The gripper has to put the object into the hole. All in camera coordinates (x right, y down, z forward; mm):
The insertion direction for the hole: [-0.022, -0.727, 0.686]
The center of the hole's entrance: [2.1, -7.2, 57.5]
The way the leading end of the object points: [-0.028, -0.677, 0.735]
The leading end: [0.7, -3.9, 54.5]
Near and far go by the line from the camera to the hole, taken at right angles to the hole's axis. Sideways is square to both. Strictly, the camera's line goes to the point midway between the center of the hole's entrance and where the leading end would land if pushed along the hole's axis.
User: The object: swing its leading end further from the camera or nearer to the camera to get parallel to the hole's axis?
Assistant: nearer
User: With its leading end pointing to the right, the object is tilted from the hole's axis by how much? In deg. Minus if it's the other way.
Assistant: -1
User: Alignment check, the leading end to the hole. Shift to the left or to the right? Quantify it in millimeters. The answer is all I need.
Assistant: 2 mm right
